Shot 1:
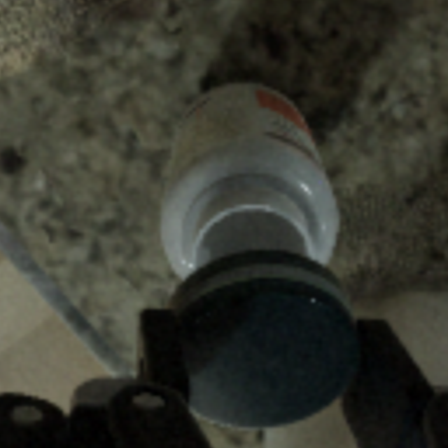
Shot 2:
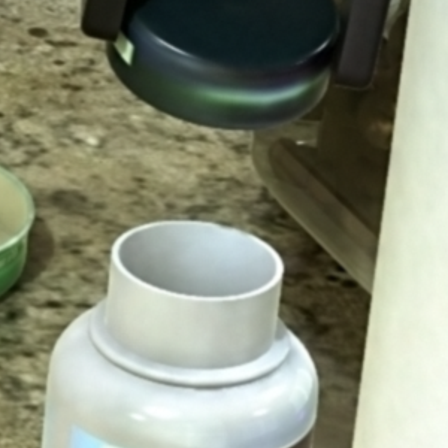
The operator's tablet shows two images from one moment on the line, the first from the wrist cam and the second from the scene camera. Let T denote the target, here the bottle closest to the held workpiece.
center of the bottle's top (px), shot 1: (252, 262)
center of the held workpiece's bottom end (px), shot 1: (258, 323)
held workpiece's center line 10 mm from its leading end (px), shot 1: (261, 356)
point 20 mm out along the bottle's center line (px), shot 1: (255, 298)
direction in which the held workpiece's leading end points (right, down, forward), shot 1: [0.08, -0.57, 0.82]
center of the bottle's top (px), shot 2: (197, 259)
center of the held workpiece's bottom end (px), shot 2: (216, 60)
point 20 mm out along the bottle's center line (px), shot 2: (208, 160)
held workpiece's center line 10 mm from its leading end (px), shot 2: (226, 15)
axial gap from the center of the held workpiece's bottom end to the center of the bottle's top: 3.81 cm
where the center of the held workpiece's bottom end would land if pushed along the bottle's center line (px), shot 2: (195, 251)
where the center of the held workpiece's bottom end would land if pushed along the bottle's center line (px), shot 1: (252, 250)
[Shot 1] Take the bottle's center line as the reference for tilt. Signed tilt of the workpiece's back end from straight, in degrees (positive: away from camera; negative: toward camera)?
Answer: +14°
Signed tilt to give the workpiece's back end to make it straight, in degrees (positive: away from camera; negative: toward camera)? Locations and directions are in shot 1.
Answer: -14°
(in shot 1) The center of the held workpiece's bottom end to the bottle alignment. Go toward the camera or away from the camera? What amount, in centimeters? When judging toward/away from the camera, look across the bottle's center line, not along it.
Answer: away, 0.32 cm
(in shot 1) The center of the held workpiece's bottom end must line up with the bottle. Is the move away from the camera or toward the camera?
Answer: away
